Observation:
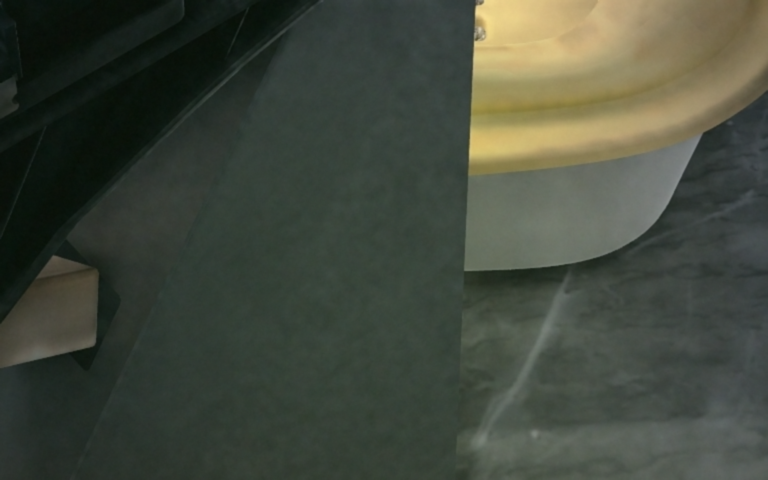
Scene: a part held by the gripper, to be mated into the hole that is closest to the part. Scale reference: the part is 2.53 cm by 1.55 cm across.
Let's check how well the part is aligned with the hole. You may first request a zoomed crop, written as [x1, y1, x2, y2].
[0, 190, 260, 450]
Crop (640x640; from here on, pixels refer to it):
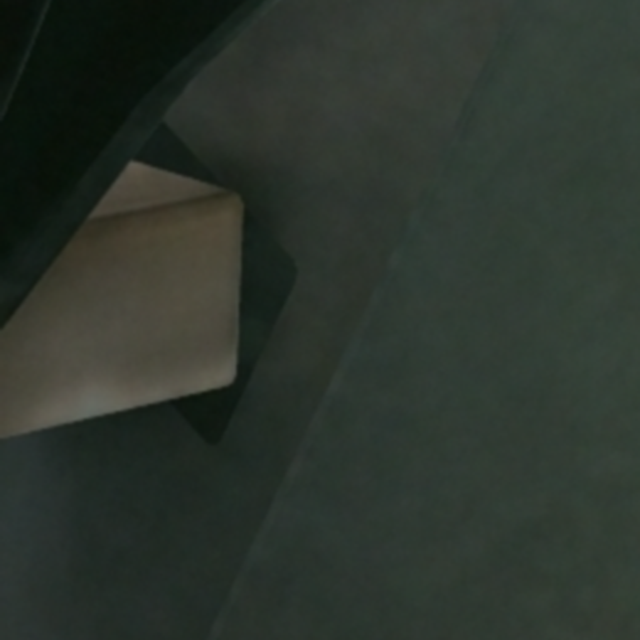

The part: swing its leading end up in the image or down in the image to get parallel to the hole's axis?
Down

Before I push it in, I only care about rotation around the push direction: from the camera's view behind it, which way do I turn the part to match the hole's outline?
Clockwise

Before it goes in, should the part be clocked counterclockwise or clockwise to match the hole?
clockwise

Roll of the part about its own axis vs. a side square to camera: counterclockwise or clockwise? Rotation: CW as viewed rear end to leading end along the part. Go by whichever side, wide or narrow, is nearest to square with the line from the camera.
Clockwise

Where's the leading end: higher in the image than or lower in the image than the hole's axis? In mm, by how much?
0.0 mm
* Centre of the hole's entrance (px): (157, 251)
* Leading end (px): (133, 254)
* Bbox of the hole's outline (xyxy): [19, 54, 301, 452]
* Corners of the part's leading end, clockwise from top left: (28, 124), (249, 191), (241, 387), (23, 314)
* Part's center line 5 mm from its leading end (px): (84, 264)
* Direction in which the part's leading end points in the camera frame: [0.64, -0.14, 0.76]
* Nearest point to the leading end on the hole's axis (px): (135, 253)
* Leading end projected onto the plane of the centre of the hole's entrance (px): (154, 252)
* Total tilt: 5°
